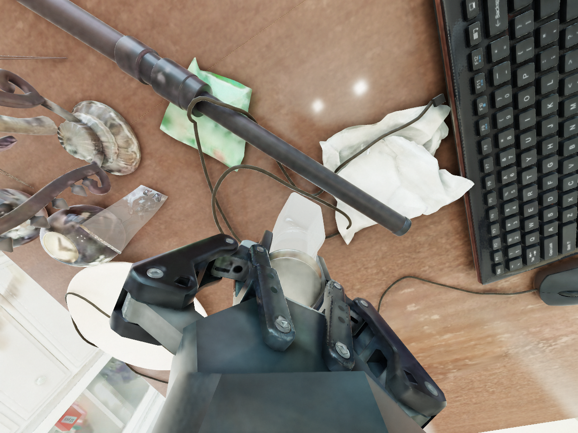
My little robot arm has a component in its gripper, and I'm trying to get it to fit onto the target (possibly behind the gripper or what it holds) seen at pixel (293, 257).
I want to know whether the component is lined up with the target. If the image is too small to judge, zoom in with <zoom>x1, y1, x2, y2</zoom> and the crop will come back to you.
<zoom>220, 210, 340, 330</zoom>
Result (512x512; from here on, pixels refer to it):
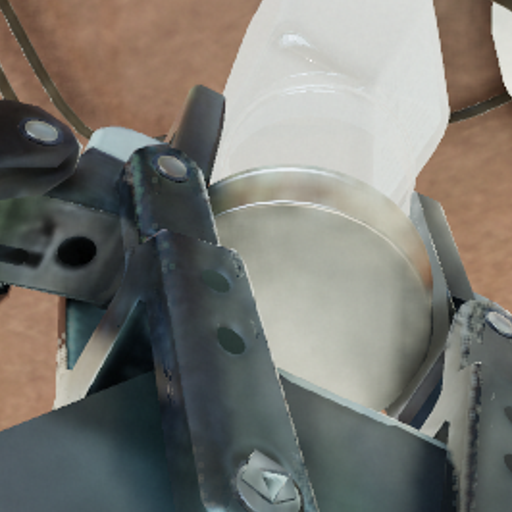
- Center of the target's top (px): (313, 203)
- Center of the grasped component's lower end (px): (292, 283)
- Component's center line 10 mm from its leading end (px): (289, 324)
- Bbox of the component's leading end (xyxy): [156, 162, 431, 393]
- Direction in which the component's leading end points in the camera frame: [0.05, -0.35, 0.94]
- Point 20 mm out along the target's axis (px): (307, 269)
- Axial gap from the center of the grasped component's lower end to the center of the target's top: 24 mm
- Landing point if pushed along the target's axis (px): (301, 202)
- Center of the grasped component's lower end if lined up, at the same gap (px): (305, 284)
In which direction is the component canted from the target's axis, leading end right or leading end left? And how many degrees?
Left, 1°
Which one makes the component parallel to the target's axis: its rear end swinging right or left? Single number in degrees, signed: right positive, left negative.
-1
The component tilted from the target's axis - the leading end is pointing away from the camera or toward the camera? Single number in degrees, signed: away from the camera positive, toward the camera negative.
2
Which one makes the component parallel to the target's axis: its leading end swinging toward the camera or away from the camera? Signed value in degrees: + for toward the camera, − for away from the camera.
2
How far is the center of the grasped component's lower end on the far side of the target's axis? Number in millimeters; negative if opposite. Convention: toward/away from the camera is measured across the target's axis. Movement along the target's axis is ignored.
0
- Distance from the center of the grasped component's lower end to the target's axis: 2 mm
